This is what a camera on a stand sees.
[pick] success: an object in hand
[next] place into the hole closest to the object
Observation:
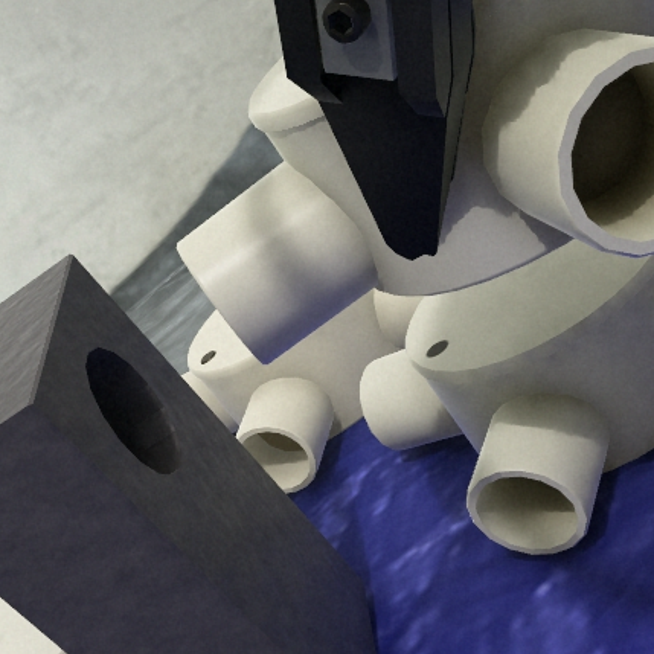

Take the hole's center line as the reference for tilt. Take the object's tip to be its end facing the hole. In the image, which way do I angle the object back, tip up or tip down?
Tip up
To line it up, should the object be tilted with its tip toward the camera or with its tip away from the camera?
Tilt it 11° with its tip away from the camera.
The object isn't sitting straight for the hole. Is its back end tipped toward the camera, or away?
Away
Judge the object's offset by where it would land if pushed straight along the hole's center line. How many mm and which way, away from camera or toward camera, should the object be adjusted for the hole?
1.5 mm away from the camera.
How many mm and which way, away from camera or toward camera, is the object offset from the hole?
1.5 mm toward the camera.
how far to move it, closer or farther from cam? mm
farther, 1.5 mm
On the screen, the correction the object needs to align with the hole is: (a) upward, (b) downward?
(b) downward
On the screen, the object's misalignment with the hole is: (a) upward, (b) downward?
(a) upward
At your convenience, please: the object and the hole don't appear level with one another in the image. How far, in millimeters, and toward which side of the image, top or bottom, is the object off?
Toward the top, 6.7 mm
